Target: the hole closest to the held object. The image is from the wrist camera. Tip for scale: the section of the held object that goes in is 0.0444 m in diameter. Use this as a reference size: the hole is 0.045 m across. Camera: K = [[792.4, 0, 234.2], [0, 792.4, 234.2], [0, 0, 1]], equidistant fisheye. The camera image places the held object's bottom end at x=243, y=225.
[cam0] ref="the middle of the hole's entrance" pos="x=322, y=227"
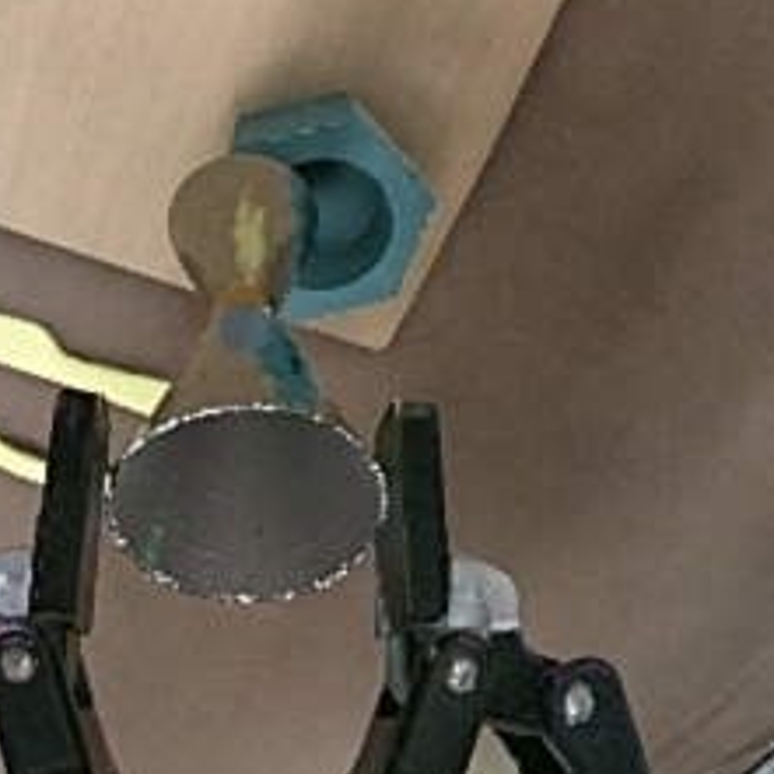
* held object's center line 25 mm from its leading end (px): x=243, y=265
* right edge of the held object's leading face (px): x=318, y=215
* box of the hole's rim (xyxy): [249, 158, 393, 290]
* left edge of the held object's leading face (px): x=168, y=235
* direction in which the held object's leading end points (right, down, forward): [0.00, -0.43, 0.90]
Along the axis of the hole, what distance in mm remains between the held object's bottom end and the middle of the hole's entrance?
Can't tell exactly from this far: probably 3 to 28 mm. A closer look would settle it.
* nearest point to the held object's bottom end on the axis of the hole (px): x=326, y=244
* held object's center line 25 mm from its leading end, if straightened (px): x=244, y=265
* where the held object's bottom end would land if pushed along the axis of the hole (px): x=242, y=209
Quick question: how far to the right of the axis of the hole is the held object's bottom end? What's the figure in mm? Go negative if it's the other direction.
-23.4
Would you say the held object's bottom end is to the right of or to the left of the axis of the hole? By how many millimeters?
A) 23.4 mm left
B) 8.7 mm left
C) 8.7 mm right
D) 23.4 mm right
A
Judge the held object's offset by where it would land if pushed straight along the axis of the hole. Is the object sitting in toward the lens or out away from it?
in
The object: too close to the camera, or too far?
Too close
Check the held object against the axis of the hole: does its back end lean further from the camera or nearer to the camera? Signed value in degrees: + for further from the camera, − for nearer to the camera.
0
